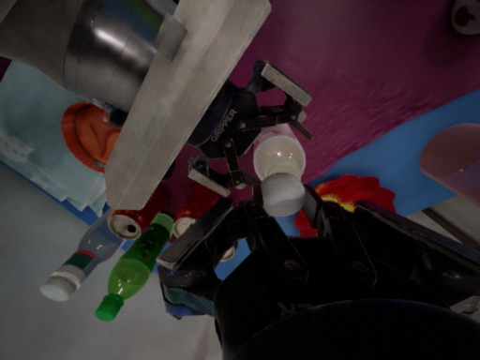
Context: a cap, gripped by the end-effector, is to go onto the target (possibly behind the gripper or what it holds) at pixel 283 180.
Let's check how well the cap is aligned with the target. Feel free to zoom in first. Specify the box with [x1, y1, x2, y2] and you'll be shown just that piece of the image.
[230, 150, 330, 250]
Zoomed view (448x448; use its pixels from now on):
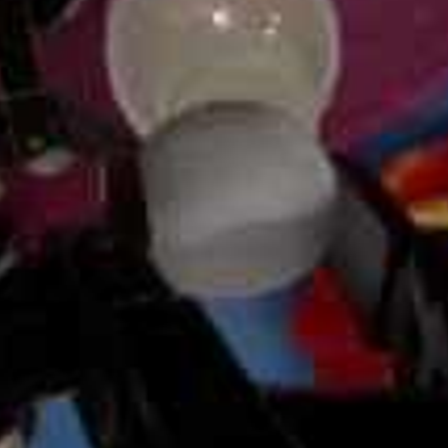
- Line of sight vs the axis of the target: 29 degrees
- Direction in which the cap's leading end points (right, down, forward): [0.06, -0.47, 0.88]
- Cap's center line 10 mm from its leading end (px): (233, 214)

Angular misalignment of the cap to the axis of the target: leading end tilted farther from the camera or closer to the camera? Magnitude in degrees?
0 degrees

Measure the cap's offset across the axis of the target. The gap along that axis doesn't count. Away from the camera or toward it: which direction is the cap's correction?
Away from the camera.

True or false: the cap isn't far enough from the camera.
True
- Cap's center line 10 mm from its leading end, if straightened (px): (233, 214)

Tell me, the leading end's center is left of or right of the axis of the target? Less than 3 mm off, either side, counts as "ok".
Left

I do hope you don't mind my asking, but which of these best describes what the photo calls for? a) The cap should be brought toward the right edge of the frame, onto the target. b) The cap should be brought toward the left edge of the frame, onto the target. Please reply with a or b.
a
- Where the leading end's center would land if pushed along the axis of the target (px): (208, 115)
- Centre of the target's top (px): (242, 134)
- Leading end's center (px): (226, 186)
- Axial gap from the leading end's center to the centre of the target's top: 31.8 mm
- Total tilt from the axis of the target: 0 degrees
